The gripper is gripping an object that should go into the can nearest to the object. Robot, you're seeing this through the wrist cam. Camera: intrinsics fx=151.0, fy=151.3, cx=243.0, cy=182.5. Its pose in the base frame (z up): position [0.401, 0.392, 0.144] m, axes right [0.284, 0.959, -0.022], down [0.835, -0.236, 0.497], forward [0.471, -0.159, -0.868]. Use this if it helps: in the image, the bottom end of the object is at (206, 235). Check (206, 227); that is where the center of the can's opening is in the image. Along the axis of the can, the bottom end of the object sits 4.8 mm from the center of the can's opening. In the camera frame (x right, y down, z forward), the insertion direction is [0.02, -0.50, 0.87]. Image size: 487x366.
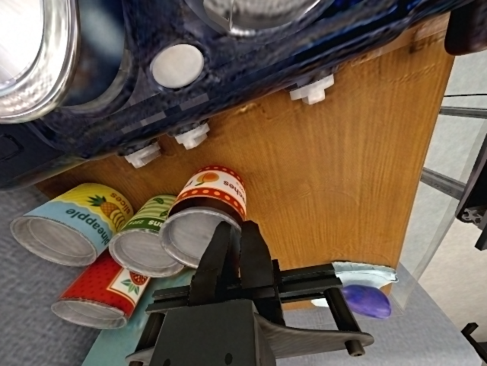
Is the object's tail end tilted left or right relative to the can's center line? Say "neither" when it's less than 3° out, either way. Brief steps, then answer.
Leading end at (206, 235)
10 mm back along its center line: (203, 245)
If it were straight, that would be at (202, 245)
The difference has a component of 0.1 px right
At about 1.33 px/mm, that's 0.1 / 1.33 = 0.1 mm
Its tail end leans asin(0.1 / 10) = 1° that way, so its leading end points left
=> neither

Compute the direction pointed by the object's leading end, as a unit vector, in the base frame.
[0.00, -0.01, -1.00]

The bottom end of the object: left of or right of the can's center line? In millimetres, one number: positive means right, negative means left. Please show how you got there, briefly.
Leading end at (206, 235), can at (206, 227)
Gap along the axis ≈ 4.8 mm
Pushed straight in, it lands at (207, 230)
Its miss has a component of 1.8 px right
Scale that way ≈ 1.21 px/mm
Offset = 1.8 / 1.21 = 1.5 mm
=> 1.5

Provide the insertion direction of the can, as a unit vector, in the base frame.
[0.00, 0.00, -1.00]

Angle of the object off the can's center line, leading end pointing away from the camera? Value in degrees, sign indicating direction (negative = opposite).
0

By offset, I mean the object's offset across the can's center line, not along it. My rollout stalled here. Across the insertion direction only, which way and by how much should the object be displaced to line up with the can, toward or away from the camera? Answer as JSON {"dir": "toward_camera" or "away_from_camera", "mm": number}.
{"dir": "toward_camera", "mm": 3.7}

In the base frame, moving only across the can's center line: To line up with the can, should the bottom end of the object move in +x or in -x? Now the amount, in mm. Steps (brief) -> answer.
Move right ≈ -1.5 mm, along [0.58, 0.82, 0.00]
Move away from the camera ≈ -3.7 mm, along [0.82, -0.58, 0.00]
x: -1.5 × 0.58 + -3.7 × 0.82 = -3.9 mm
=> 3.9 mm -x

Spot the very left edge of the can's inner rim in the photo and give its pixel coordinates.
(167, 217)

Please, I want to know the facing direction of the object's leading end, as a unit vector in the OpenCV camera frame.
[0.01, -0.49, 0.87]

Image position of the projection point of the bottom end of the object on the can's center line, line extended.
(205, 232)
